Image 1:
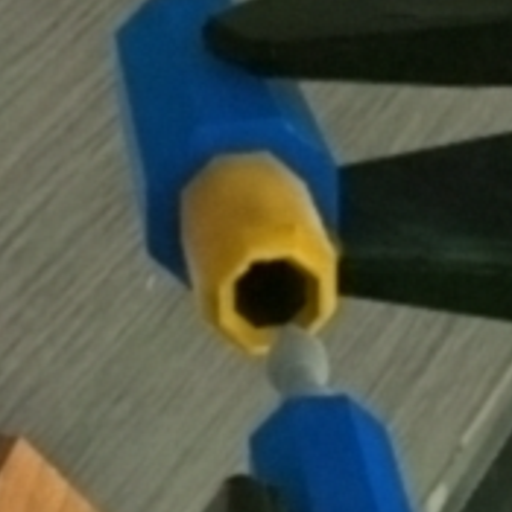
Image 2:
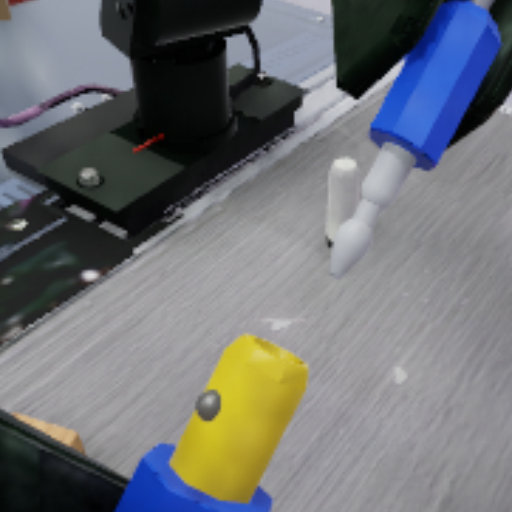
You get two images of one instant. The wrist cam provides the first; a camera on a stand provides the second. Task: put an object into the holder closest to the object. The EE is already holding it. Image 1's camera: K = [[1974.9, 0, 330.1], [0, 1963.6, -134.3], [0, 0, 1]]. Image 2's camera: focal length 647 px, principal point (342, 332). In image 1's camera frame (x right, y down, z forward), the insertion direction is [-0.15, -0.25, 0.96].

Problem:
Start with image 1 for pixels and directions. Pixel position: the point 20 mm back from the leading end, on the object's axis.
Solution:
(322, 479)
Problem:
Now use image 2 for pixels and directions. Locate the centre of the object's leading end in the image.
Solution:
(333, 276)
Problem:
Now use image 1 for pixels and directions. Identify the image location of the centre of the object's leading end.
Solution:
(289, 333)
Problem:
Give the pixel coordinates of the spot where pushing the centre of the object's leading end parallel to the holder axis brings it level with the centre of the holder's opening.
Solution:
(271, 264)
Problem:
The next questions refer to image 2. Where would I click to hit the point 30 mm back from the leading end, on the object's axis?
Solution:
(452, 54)
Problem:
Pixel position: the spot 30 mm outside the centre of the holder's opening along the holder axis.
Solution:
(386, 133)
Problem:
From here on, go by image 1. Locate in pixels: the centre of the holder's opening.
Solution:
(272, 300)
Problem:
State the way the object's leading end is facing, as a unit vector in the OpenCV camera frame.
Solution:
[-0.13, -0.24, 0.96]
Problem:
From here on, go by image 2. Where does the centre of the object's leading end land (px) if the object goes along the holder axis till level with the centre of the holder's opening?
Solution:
(291, 360)
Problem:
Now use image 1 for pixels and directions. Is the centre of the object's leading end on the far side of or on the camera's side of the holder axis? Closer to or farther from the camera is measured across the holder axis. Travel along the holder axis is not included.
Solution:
camera's side
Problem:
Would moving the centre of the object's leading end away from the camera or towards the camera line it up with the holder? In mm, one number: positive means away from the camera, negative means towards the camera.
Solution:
3.0
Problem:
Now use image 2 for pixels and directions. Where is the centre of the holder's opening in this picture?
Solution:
(275, 351)
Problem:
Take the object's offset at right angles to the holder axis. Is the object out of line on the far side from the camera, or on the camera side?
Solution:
On the camera side, 2.2 mm.
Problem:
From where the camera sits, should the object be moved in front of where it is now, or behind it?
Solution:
behind
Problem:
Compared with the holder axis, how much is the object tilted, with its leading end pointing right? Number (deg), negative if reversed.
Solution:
-1
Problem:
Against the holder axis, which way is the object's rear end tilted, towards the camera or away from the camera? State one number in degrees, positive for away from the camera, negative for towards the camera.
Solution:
0
